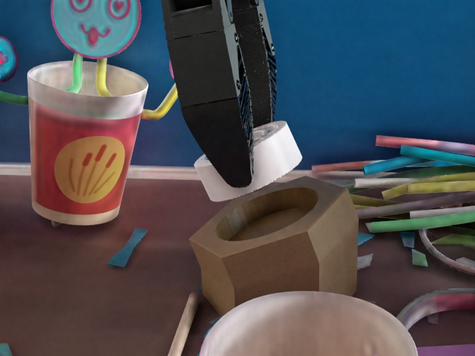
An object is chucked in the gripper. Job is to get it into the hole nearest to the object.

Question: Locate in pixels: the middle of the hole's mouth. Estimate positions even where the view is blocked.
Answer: (266, 213)
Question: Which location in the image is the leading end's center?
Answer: (256, 178)
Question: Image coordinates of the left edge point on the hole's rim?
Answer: (215, 233)
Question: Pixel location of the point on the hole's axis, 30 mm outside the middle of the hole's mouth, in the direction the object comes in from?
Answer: (246, 162)
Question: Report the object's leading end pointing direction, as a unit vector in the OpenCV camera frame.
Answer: [0.42, 0.89, 0.20]
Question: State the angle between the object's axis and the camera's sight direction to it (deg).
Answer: 78.2 degrees
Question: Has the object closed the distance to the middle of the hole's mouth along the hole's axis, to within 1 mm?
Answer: no
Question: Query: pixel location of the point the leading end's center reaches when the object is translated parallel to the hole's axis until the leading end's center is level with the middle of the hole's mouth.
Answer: (270, 213)
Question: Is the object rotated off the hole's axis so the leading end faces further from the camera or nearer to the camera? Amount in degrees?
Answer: nearer, 6.3 degrees
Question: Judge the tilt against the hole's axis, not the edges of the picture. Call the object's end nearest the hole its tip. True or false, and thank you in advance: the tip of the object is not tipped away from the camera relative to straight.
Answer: True
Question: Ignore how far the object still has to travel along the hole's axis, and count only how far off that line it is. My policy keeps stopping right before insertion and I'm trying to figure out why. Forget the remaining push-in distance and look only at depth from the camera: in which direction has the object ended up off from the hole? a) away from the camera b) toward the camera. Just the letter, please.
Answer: b
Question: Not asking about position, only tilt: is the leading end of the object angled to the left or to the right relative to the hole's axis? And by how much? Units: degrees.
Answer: right, 3.9 degrees
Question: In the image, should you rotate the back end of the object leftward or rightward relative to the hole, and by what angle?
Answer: Rightward, 3.9°
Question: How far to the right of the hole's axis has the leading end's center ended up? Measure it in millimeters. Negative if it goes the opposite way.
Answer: 2
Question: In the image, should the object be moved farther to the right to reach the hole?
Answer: No
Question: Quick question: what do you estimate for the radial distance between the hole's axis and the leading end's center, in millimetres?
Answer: 3 mm
